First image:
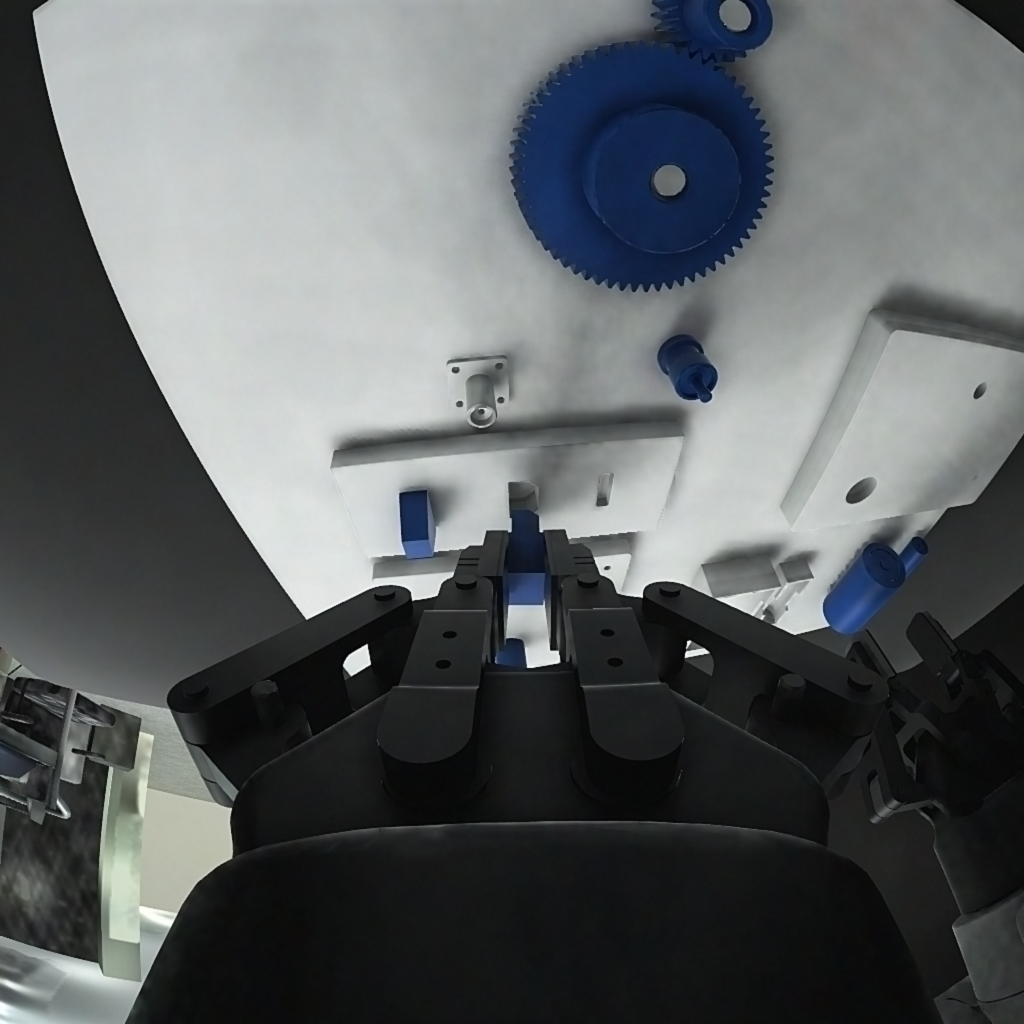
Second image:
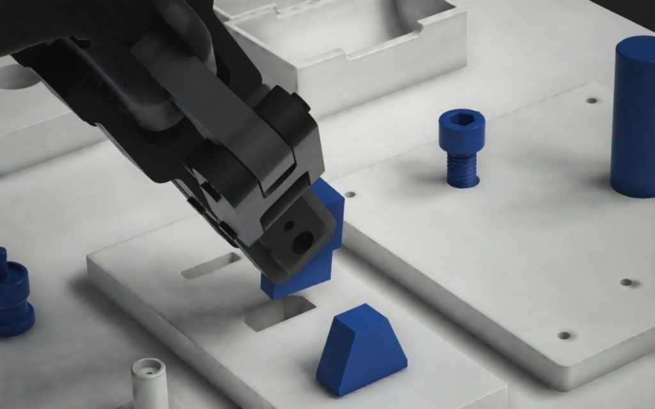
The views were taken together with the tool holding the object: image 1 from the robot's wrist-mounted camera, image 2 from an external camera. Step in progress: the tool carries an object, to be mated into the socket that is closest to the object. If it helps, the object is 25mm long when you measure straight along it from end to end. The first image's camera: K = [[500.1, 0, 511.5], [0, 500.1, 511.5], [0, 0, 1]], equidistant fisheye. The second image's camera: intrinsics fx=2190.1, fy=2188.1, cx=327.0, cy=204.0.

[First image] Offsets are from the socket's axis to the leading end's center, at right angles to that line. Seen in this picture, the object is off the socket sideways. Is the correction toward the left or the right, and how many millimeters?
Toward the right, 1 mm

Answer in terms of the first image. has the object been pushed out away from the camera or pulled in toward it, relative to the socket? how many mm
pushed out away from the camera, 5 mm

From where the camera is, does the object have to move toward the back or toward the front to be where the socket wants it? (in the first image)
front

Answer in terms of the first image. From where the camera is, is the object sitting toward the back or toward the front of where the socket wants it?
back

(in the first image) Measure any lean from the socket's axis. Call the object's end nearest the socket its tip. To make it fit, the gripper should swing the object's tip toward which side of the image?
Left
